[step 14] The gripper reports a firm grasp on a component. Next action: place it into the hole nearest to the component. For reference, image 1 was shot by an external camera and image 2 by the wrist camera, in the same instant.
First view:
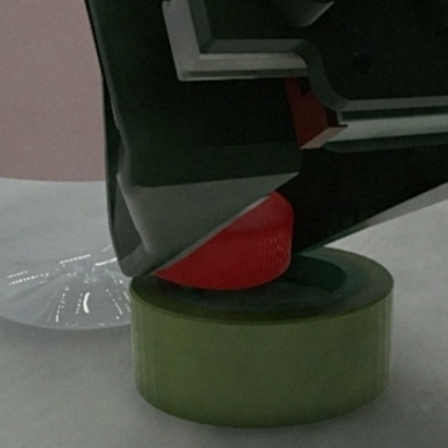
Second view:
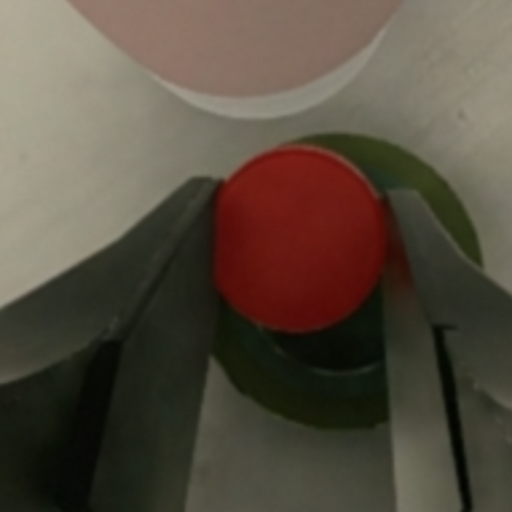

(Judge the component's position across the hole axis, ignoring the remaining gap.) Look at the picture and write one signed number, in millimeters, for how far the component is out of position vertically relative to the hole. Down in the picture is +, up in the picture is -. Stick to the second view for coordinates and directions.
-7.8 mm
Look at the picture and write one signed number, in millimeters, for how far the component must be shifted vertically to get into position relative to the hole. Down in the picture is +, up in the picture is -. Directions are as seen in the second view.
+7.8 mm
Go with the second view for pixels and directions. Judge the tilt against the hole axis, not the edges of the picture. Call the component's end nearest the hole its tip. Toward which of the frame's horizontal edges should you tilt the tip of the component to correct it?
Toward the bottom edge
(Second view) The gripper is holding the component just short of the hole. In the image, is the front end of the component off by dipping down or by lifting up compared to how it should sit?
up
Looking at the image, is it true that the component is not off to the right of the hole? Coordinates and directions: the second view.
Yes
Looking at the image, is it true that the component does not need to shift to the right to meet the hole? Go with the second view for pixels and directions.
No
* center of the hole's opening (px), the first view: (263,276)
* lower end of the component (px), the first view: (214,252)
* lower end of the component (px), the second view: (298,231)
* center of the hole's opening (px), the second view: (338,276)
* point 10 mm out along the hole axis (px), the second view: (338,274)
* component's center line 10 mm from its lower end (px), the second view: (295,239)
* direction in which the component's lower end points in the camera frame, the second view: [0.03, 0.05, 1.00]
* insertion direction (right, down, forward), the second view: [0.03, 0.25, 0.97]
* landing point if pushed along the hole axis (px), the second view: (299,232)
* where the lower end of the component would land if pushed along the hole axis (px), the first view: (214,272)
